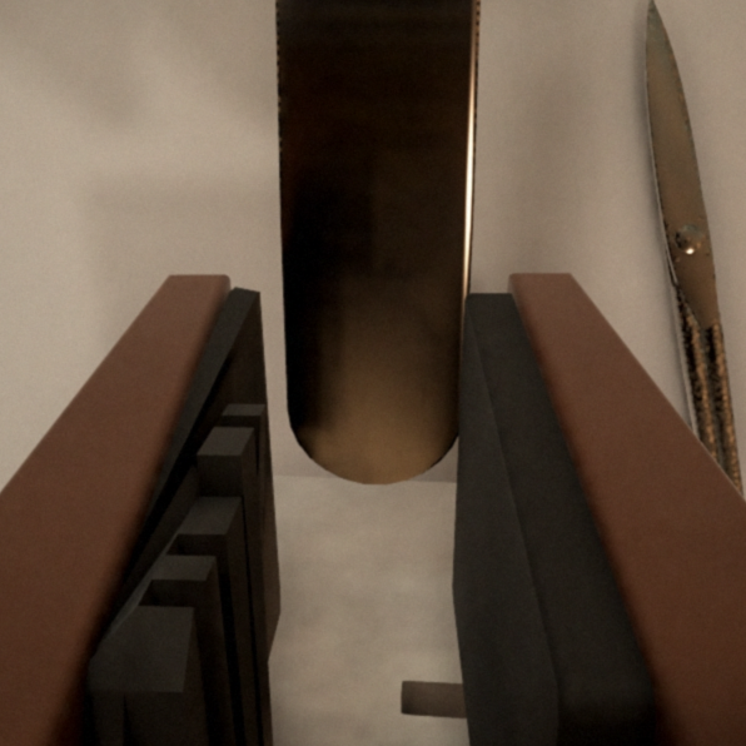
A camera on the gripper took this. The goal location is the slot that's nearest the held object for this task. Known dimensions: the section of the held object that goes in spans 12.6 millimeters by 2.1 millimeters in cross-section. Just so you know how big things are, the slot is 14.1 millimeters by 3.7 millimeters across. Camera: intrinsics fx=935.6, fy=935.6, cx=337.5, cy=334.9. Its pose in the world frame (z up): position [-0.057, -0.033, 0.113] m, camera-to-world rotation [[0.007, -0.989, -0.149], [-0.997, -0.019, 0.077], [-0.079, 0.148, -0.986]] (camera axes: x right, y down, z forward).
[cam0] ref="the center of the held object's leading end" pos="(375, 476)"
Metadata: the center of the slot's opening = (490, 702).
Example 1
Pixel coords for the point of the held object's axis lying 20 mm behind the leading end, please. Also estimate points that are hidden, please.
(376, 218)
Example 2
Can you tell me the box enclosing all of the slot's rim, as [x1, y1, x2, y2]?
[399, 679, 585, 726]
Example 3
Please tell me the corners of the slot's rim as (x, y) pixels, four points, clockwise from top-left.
(401, 679), (578, 690), (585, 726), (399, 714)
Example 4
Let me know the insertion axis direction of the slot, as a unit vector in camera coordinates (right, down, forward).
[0.02, 0.91, 0.42]
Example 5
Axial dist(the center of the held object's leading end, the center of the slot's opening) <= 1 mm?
no
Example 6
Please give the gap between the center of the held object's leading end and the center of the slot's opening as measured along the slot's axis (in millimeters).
18.7
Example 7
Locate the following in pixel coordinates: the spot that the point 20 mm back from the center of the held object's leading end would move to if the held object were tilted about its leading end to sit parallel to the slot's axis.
(375, 217)
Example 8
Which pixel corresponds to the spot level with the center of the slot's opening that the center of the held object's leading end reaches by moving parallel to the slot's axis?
(374, 668)
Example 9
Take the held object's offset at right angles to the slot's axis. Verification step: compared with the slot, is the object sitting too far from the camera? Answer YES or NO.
YES
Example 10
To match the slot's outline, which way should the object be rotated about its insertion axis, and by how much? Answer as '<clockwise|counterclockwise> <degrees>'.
clockwise 2.1
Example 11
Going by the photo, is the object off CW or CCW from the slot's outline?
It's off 2.1° CCW.
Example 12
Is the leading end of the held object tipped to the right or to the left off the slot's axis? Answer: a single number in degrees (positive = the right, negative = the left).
-0.2
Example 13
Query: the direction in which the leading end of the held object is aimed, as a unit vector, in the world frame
[-0.96, 0.00, -0.29]
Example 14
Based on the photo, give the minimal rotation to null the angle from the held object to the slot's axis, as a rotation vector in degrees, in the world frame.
[0, 1, 0]
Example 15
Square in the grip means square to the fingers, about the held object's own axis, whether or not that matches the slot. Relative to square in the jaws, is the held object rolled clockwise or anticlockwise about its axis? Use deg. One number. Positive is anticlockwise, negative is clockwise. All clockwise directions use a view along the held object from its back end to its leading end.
-1.4
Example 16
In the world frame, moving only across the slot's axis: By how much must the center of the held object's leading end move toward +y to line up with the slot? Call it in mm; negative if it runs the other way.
-9.2
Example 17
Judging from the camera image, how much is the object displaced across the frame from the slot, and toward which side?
9.4 mm toward the left
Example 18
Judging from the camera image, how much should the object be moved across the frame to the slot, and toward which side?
9.4 mm toward the right
